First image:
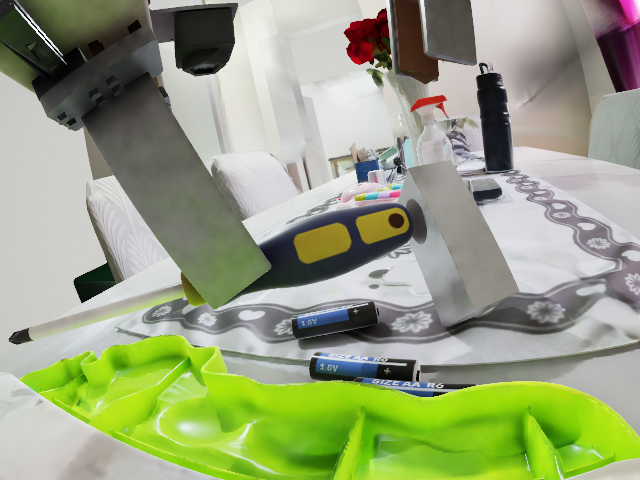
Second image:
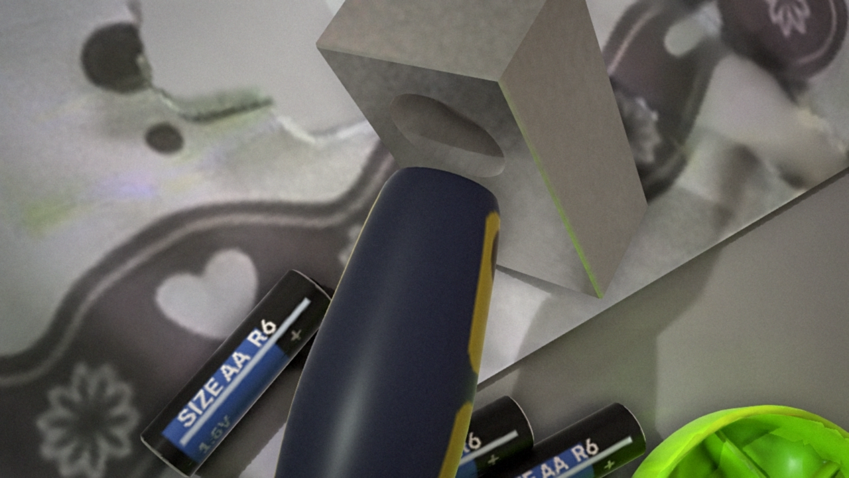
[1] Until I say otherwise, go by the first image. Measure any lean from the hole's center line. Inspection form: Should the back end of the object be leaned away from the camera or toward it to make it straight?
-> The back end should be leaned 13° away from the camera.

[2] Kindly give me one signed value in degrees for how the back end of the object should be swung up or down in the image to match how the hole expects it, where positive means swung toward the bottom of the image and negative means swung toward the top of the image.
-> -2°

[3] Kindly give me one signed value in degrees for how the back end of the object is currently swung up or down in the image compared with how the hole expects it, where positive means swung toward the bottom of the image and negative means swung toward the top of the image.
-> +2°

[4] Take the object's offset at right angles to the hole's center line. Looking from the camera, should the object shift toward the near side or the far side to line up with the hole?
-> Far side

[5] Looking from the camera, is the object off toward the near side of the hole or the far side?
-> Near side

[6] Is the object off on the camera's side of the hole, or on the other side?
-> the camera's side

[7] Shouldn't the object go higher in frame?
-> No
